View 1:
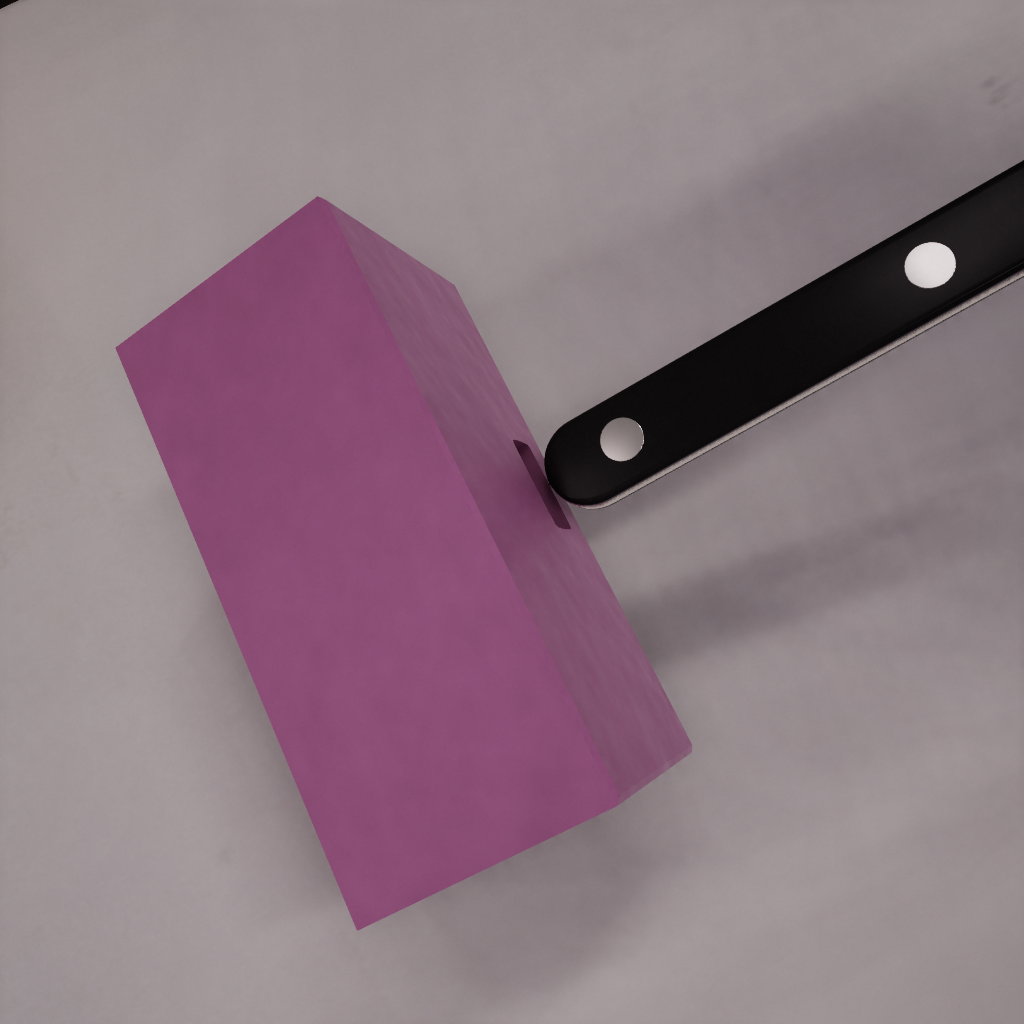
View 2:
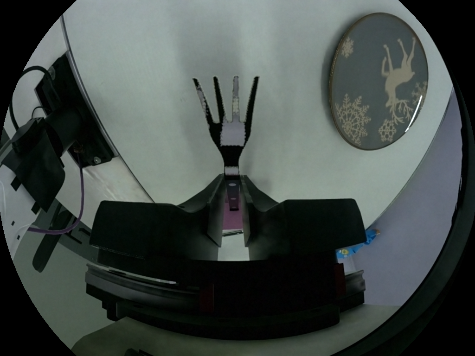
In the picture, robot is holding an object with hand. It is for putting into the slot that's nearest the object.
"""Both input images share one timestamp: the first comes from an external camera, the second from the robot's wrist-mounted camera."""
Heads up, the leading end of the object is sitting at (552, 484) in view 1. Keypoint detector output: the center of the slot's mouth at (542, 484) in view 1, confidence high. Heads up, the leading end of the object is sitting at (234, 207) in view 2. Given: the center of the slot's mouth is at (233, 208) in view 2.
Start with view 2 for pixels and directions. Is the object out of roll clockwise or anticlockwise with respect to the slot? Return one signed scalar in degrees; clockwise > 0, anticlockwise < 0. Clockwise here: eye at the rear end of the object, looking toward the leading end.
2

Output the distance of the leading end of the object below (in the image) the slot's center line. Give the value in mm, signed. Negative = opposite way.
-2

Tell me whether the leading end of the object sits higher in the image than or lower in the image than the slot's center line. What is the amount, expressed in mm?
2 mm higher

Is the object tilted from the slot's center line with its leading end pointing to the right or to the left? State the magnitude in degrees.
0 degrees

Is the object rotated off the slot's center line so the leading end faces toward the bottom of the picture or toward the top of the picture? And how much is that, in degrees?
4 degrees down
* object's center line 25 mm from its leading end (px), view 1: (704, 399)
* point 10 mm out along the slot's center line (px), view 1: (600, 449)
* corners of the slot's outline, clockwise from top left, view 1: (510, 437), (528, 444), (572, 530), (556, 527)
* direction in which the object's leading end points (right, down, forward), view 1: [-0.85, 0.48, 0.23]
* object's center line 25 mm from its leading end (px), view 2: (233, 203)
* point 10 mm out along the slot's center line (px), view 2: (233, 207)
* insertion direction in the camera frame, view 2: [0.00, 0.32, 0.95]
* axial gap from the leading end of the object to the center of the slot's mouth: 1 mm
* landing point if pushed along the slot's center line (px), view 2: (234, 207)
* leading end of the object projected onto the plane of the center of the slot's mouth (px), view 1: (547, 487)
